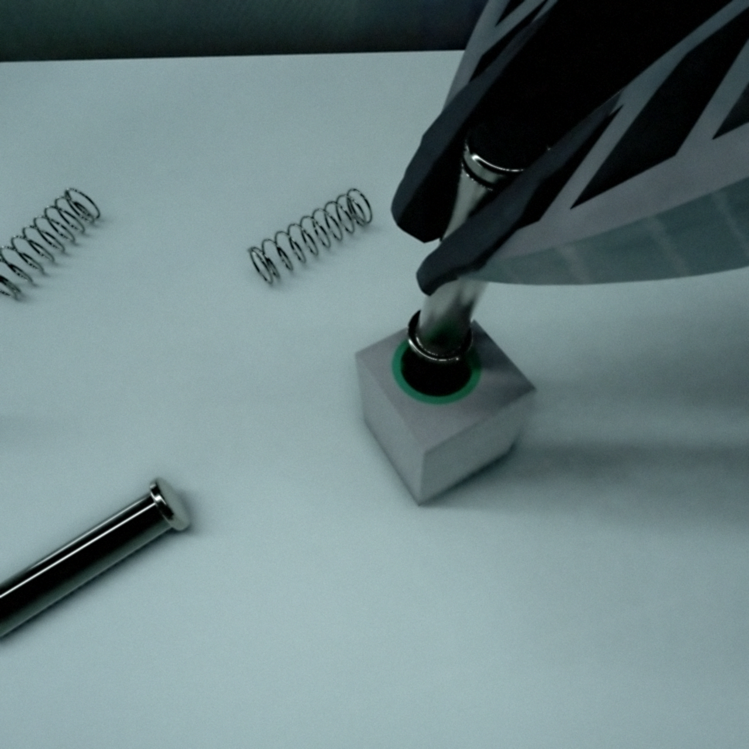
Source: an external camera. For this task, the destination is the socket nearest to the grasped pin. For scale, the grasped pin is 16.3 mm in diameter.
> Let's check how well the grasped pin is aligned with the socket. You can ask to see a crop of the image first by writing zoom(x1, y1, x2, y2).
zoom(280, 120, 630, 470)
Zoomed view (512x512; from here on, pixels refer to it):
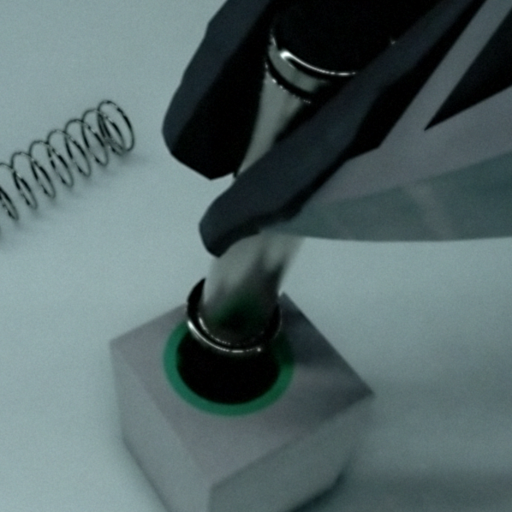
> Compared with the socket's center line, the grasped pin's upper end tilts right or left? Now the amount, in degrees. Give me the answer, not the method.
right, 7°
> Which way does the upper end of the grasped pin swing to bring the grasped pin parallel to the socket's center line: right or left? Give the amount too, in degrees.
left, 7°
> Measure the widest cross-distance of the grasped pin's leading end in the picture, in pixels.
96 px
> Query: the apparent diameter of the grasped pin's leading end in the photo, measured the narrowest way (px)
83 px
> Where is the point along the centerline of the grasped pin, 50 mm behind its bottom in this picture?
[310, 98]
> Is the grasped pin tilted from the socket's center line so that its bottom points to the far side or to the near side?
far side
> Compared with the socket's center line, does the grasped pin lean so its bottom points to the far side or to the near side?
far side
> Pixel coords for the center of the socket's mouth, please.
[228, 358]
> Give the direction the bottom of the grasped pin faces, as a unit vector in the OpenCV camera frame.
[-0.05, 0.40, 0.92]
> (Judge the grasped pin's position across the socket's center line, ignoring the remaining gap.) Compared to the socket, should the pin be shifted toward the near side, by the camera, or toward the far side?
Toward the near side, 6.5 mm.
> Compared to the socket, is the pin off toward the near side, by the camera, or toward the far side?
Toward the far side, 6.5 mm.
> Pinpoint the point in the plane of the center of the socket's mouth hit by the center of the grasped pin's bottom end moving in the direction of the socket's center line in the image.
[230, 327]
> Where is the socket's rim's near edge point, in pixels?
[223, 404]
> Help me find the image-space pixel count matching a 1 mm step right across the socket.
6.0
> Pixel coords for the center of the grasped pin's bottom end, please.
[231, 318]
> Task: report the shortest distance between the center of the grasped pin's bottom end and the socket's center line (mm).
6.5 mm
